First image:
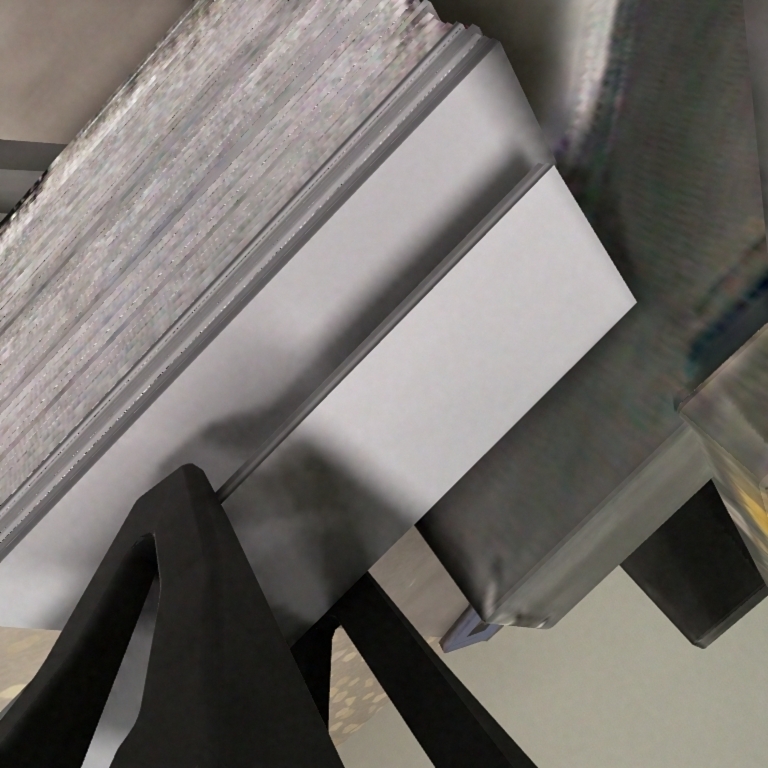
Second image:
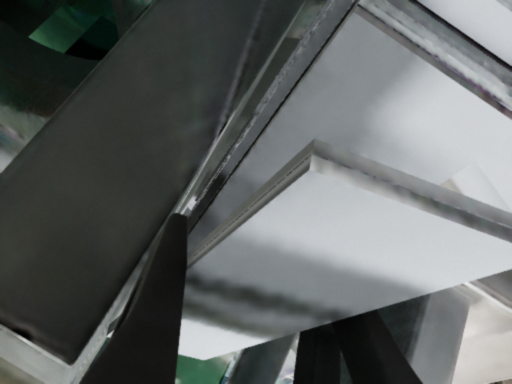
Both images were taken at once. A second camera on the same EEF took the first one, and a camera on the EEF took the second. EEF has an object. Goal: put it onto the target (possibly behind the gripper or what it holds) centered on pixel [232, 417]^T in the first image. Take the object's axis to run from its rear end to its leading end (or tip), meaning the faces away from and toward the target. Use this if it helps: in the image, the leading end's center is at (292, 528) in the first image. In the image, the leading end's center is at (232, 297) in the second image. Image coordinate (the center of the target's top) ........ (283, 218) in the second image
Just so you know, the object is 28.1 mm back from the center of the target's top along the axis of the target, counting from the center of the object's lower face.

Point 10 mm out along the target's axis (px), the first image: (252, 450)
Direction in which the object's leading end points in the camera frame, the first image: [-0.40, -0.45, 0.80]
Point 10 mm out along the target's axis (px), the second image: (269, 248)
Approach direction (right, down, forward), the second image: [0.41, -0.73, 0.54]
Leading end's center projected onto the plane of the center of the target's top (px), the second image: (277, 210)
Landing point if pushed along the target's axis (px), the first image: (235, 428)
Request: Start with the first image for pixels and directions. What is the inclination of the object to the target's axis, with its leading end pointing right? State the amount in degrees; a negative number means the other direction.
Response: 3
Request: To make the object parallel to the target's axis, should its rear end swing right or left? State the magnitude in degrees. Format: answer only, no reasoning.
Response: 3° right
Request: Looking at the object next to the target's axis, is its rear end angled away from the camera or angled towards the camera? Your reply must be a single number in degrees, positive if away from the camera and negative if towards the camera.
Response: -17
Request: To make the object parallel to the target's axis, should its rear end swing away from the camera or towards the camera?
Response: Away
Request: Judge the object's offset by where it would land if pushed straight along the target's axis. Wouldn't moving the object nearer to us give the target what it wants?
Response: Yes
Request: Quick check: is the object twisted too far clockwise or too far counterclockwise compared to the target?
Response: clockwise
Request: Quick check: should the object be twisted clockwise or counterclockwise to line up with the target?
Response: counterclockwise
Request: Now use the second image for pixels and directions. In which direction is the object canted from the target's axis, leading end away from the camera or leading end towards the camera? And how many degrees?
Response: 7° towards
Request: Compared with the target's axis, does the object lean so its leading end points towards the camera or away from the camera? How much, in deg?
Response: 7° towards
